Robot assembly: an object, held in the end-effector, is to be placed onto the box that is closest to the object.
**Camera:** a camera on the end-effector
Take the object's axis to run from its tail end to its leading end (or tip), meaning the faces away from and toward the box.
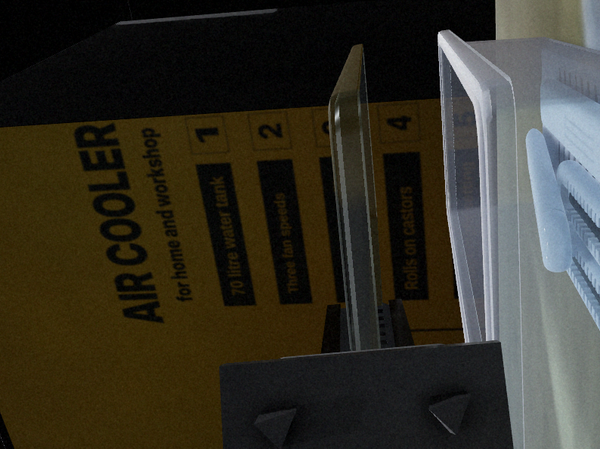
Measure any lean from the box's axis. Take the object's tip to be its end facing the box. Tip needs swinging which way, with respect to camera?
Toward the camera.

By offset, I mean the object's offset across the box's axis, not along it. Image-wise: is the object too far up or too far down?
Too far up

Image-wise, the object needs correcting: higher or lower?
Lower

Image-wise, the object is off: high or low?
High

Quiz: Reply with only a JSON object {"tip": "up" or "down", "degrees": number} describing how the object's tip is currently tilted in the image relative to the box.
{"tip": "up", "degrees": 1.6}
